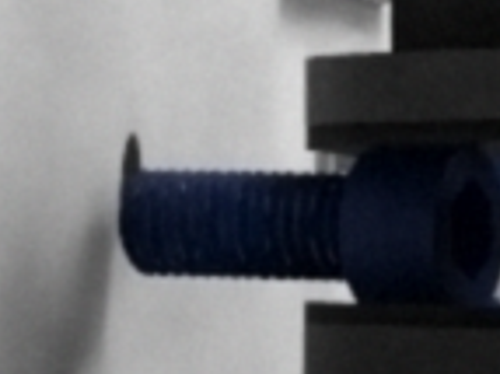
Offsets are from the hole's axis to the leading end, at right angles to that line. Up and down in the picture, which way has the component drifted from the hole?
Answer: Down
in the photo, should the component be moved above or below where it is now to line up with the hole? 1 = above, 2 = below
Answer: 1
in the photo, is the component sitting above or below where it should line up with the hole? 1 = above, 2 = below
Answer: 2
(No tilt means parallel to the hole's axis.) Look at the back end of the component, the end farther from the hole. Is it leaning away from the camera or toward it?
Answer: Toward it
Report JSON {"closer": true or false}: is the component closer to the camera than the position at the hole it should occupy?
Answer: {"closer": true}
